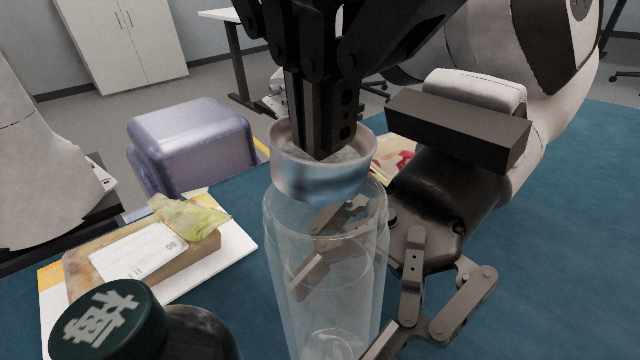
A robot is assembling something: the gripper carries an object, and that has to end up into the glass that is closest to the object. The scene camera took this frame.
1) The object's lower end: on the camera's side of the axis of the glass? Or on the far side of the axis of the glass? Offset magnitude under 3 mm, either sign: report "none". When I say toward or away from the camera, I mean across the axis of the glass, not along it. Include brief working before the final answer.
Leading end at [318, 173], glass at [324, 195]
Gap along the axis ≈ 7.8 mm
Pushed straight in, it lands at [319, 186]
Its miss has a component of 9.3 px away from the camera
Scale that way ≈ 1.22 px/mm
Offset = 9.3 / 1.22 = 7.6 mm
Answer: Far side
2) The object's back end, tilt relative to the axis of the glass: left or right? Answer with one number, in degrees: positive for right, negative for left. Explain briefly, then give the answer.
Leading end at [318, 173]
10 mm back along its center line: [320, 156]
If it were straight, that would be at [317, 156]
The difference has a component of 3.0 px right
At about 2.08 px/mm, that's 3.0 / 2.08 = 1.4 mm
Its back end leans asin(1.4 / 10) = 8° that way, so its leading end points left
Answer: 8
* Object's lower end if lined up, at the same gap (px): [323, 182]
